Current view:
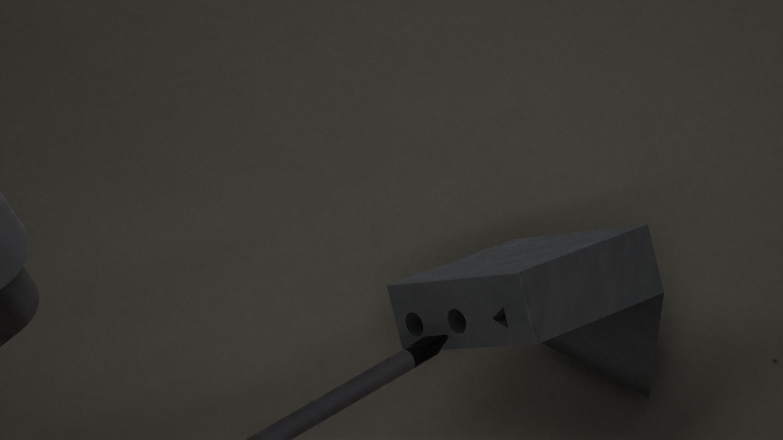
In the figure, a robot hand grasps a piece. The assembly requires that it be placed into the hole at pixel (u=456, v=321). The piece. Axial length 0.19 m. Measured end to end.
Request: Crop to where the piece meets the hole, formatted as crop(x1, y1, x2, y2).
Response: crop(350, 200, 550, 400)
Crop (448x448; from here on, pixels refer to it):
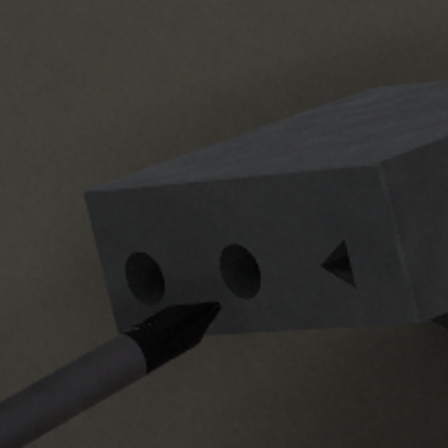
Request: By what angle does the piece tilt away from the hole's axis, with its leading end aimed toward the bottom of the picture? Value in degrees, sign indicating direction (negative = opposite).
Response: -7
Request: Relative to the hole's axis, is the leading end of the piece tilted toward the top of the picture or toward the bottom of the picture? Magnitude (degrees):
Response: Up, 7°
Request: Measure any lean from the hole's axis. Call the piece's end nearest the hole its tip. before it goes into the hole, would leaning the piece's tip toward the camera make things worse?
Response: yes
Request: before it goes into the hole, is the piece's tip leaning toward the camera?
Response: yes
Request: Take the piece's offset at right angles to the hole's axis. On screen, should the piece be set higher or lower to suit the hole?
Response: higher
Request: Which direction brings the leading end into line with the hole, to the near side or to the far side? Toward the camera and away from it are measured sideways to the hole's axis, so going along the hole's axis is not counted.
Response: Far side
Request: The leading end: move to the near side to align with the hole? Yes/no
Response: No
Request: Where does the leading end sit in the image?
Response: (218, 305)
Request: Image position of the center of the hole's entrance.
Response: (240, 271)
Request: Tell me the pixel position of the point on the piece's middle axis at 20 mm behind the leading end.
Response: (65, 392)
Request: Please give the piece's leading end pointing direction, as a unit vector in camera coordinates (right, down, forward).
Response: [0.75, -0.39, 0.53]
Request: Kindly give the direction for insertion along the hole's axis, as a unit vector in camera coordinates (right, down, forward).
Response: [0.73, -0.24, 0.64]
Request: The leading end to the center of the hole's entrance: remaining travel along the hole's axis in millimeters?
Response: 8.8 mm
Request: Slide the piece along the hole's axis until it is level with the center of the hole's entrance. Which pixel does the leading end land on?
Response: (280, 281)
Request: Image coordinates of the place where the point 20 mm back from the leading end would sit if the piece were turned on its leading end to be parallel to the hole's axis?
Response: (70, 362)
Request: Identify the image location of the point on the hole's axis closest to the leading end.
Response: (177, 295)
